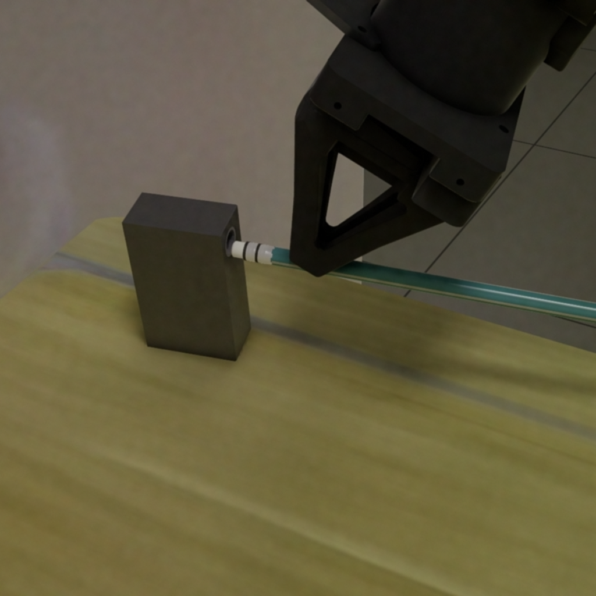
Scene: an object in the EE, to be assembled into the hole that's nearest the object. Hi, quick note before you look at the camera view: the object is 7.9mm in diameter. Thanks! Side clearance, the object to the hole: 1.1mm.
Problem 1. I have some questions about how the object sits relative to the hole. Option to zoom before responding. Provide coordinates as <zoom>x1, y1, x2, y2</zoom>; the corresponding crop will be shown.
<zoom>200, 210, 300, 310</zoom>
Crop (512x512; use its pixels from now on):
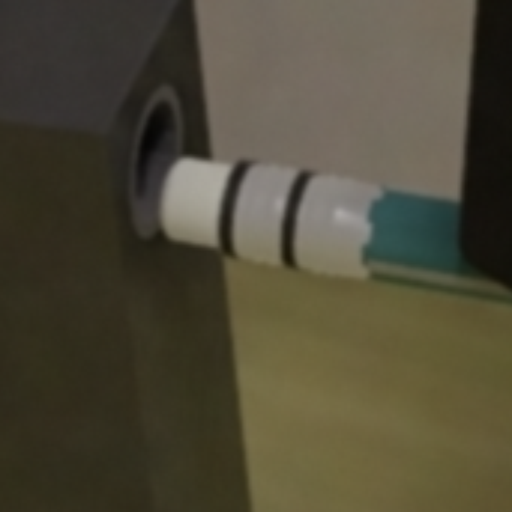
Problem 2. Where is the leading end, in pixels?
(171, 197)
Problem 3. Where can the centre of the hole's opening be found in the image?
(156, 161)
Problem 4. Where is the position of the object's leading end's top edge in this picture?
(178, 156)
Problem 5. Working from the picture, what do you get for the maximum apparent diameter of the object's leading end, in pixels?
82
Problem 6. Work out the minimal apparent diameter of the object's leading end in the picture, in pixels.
23
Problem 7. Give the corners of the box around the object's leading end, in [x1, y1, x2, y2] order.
[157, 156, 184, 237]
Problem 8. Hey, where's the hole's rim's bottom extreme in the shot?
(147, 224)
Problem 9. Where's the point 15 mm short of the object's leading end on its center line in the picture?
(351, 228)
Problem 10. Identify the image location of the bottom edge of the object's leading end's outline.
(164, 237)
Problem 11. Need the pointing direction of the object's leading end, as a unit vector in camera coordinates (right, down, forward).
[-0.96, -0.18, 0.21]
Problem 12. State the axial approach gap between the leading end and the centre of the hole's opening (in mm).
3
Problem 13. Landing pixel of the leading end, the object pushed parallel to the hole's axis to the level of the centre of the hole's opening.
(135, 192)
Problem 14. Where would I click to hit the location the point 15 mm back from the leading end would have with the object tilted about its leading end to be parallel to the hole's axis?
(350, 222)
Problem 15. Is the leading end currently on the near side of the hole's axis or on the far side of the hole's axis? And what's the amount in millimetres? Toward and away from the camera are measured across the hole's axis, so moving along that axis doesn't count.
4 mm to the near side
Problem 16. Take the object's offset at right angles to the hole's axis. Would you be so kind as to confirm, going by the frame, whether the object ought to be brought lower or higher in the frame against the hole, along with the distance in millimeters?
Higher, 3 mm
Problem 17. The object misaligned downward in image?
Yes
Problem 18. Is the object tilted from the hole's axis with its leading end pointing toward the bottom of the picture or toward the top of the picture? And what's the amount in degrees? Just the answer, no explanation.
2° up
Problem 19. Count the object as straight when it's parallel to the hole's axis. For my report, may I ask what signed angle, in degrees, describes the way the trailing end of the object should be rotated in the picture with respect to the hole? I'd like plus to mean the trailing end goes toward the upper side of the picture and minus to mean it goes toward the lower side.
+2°
